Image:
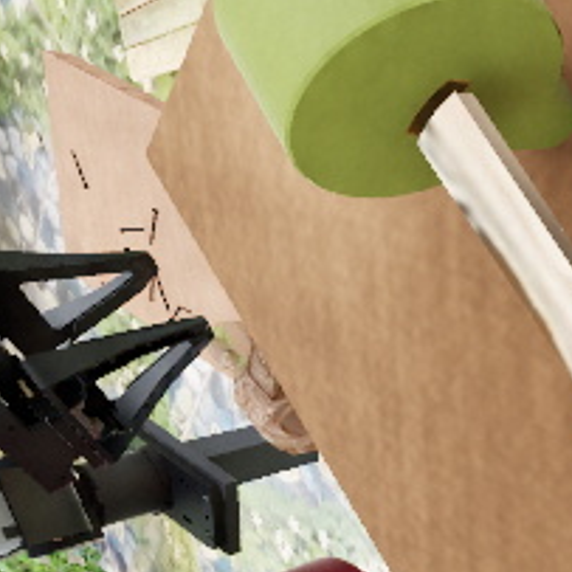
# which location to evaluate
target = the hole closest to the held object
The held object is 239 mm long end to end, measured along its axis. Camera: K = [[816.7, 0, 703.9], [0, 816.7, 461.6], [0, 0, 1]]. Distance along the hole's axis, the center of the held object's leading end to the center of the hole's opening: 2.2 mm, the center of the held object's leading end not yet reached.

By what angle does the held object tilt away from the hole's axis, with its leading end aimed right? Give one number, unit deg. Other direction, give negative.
-3.5

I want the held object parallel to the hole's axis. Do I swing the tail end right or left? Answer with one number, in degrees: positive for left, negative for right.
3.5

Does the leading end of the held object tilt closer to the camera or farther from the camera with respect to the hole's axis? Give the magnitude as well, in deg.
Closer, 0.3°
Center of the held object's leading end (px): (441, 119)
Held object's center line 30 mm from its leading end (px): (536, 261)
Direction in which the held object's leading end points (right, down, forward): [-0.55, -0.83, 0.04]
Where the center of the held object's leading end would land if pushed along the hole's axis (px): (435, 108)
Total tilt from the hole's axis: 3.5°
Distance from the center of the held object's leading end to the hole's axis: 0.1 mm
